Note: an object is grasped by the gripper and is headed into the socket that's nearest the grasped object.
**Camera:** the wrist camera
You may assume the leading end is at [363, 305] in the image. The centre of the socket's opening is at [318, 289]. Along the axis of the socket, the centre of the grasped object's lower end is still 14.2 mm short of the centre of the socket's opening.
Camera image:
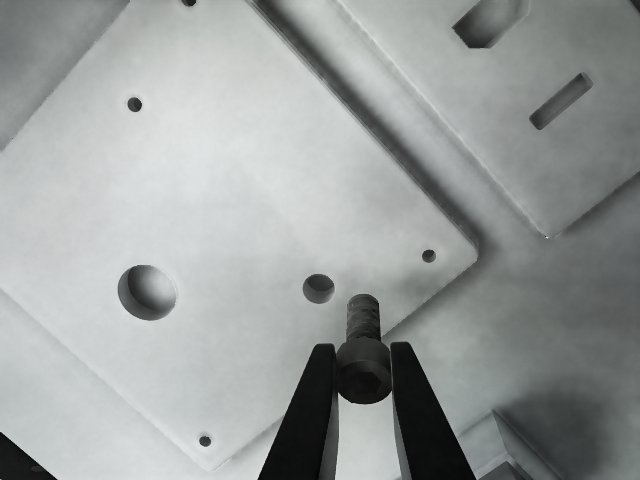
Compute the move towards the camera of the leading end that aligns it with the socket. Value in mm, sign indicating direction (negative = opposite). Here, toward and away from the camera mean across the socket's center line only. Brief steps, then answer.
Leading end at [363, 305], socket at [318, 289]
Gap along the axis ≈ 14.2 mm
Pushed straight in, it lands at [363, 285]
Its miss has a component of 9.0 px towards the camera
Scale that way ≈ 3.33 px/mm
Offset = 9.0 / 3.33 = 2.7 mm
=> -2.7
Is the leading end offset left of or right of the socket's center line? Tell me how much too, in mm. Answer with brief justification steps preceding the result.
Leading end at [363, 305], socket at [318, 289]
Gap along the axis ≈ 14.2 mm
Pushed straight in, it lands at [363, 285]
Its miss has a component of 43.7 px right
Scale that way ≈ 3.58 px/mm
Offset = 43.7 / 3.58 = 12.2 mm
=> Right, 12.2 mm
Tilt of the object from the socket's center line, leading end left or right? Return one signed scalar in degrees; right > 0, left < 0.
-2
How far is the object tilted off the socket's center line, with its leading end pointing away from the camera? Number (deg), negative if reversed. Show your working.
If it were straight, the object would be seen about 23° from end-on
It's seen about 36° from end-on
Its back end leans 36 - 23 = 13° away from the camera, so its leading end points towards the camera
=> -13
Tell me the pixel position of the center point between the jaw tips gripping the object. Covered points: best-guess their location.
[357, 353]
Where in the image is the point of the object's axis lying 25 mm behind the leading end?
[364, 372]
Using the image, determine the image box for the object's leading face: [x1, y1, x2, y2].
[347, 292, 378, 318]
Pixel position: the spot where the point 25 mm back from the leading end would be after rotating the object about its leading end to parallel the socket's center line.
[362, 352]
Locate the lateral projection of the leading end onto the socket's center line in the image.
[314, 309]
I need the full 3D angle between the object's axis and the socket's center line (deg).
12 degrees
